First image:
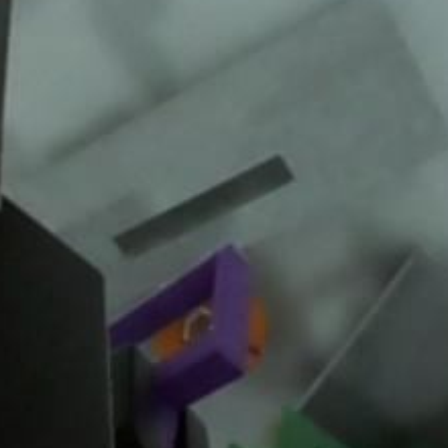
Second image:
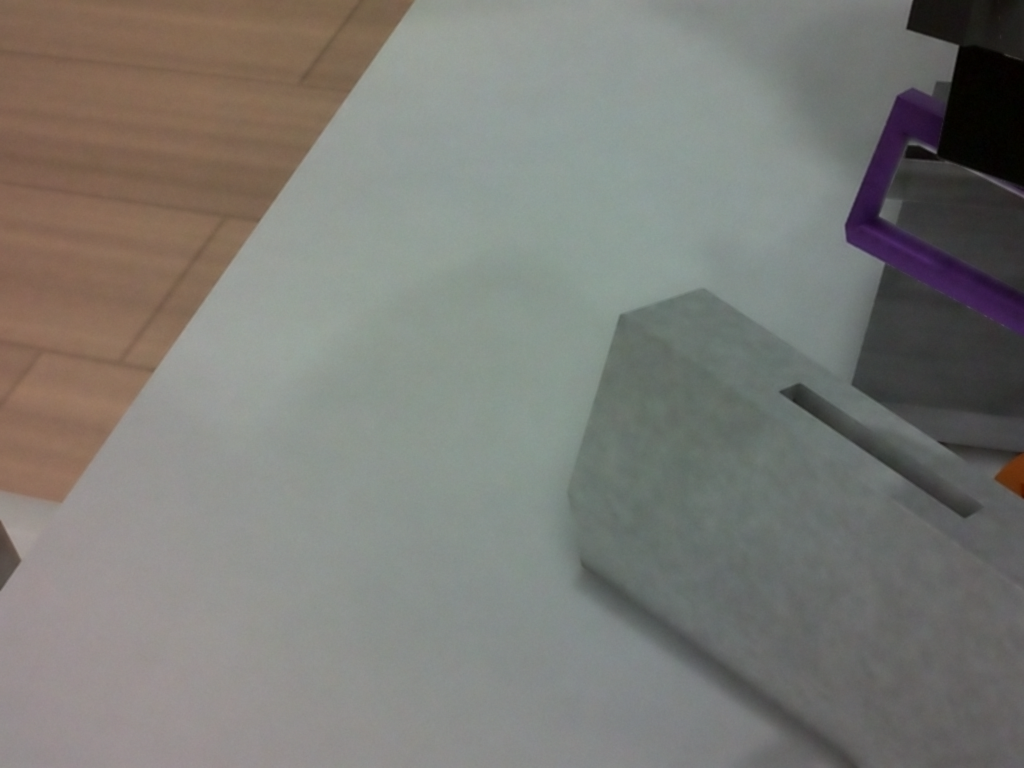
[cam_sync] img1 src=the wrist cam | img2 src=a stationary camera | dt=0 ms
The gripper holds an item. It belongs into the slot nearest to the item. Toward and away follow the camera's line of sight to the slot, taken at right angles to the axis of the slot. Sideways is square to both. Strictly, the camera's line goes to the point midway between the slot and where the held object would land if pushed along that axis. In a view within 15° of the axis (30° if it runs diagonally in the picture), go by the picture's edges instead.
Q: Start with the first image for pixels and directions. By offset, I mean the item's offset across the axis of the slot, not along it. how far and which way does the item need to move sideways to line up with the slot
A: 6.3 mm right

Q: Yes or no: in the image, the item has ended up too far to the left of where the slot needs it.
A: Yes

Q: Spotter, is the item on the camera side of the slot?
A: Yes

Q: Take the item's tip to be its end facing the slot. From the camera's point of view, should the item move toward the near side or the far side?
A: Toward the far side.

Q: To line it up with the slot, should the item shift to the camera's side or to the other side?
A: the other side

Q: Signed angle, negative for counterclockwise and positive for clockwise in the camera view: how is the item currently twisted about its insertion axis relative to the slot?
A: -11°

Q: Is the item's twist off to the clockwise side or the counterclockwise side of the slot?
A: counterclockwise

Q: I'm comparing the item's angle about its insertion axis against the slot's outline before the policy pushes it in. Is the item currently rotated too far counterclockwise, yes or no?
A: Yes.
